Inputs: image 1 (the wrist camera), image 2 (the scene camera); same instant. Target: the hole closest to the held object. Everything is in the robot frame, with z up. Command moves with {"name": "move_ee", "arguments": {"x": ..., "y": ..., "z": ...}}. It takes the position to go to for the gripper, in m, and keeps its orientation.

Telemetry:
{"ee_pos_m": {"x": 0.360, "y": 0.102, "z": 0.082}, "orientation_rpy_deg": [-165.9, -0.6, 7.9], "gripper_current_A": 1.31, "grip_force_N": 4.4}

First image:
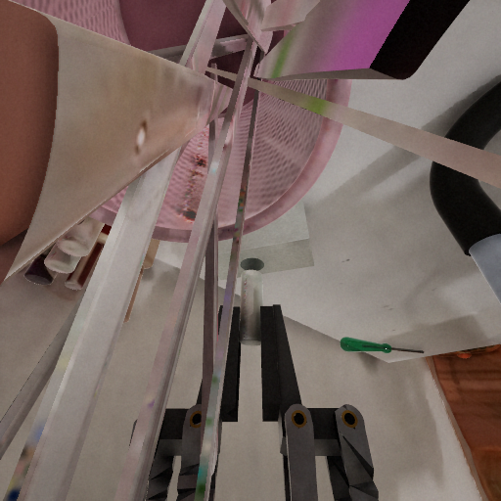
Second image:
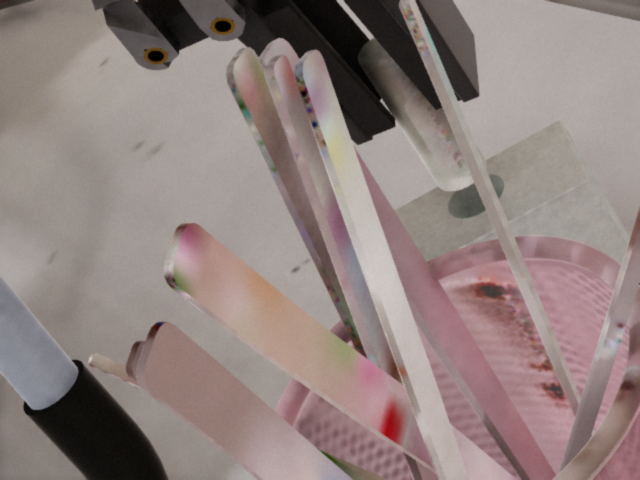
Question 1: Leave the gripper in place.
{"name": "move_ee", "arguments": {"x": 0.360, "y": 0.102, "z": 0.082}}
